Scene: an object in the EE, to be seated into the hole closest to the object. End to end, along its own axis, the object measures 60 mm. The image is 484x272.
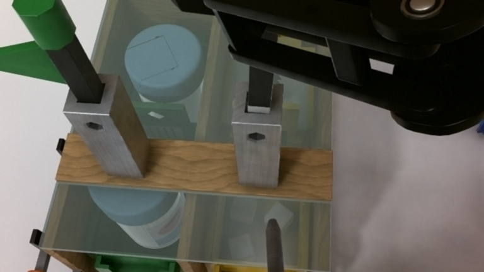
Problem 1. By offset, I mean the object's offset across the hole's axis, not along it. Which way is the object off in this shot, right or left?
It's off to the right.

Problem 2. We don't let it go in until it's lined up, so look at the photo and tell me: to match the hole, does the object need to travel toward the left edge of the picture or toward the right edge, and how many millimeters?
Toward the left edge, 9.0 mm

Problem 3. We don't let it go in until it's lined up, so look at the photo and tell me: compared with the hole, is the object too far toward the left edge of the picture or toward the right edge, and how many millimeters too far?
Toward the right edge, 9.0 mm

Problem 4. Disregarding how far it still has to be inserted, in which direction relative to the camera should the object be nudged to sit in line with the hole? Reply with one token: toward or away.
toward

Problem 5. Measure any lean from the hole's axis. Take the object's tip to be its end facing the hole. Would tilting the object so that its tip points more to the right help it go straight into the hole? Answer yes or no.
yes

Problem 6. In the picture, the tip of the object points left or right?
left

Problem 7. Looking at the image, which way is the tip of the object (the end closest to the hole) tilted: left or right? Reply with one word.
left

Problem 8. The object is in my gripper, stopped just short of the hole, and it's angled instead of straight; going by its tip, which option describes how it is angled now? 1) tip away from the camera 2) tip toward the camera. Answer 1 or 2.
1

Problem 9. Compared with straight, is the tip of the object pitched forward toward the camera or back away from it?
The tip is pitched back away from the camera.
